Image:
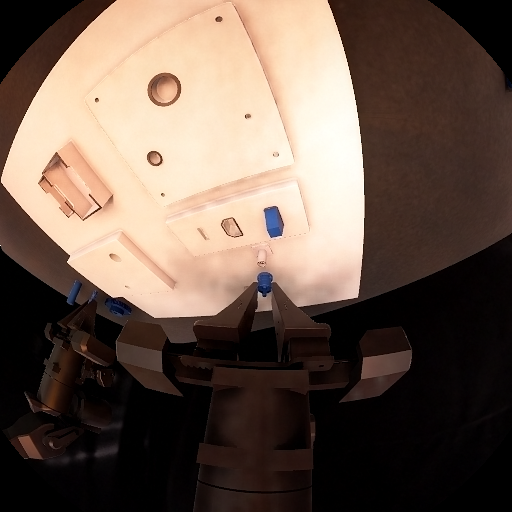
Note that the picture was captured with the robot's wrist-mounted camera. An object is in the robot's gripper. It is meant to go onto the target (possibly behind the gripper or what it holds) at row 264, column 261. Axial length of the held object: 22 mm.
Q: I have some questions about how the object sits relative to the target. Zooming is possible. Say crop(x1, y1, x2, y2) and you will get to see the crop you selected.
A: crop(190, 230, 290, 330)
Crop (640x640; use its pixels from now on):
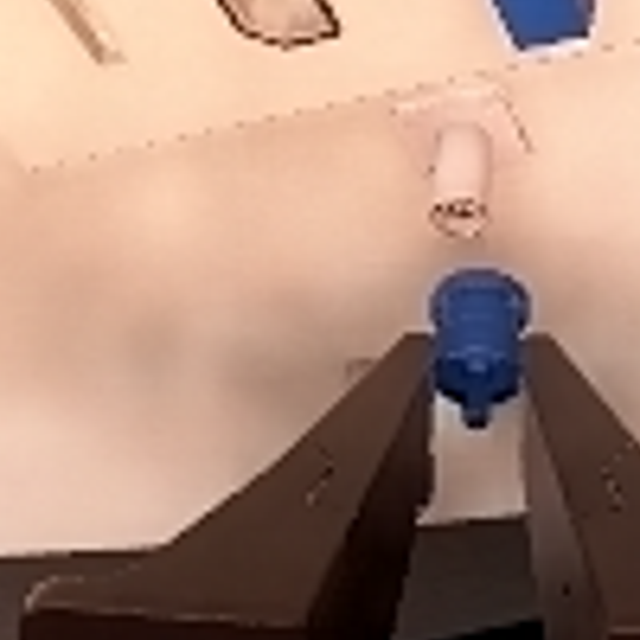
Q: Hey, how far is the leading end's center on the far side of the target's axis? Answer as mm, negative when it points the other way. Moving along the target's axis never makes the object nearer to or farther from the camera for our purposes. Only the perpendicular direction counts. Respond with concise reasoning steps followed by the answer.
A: Leading end at (480, 300), target at (459, 220)
Gap along the axis ≈ 11.3 mm
Pushed straight on, it lands at (482, 236)
Its miss has a component of 15.5 px away from the camera
Scale that way ≈ 3.97 px/mm
Offset = 15.5 / 3.97 = 3.9 mm
So: 3.9
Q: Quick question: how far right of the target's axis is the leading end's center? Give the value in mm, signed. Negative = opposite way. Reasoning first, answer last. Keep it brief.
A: Leading end at (480, 300), target at (459, 220)
Gap along the axis ≈ 11.3 mm
Pushed straight on, it lands at (482, 236)
Its miss has a component of 22.7 px right
Scale that way ≈ 6.78 px/mm
Offset = 22.7 / 6.78 = 3.3 mm
So: 3.3
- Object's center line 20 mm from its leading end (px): (476, 412)
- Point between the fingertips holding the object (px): (484, 351)
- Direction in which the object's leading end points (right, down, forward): [0.06, -0.69, 0.72]
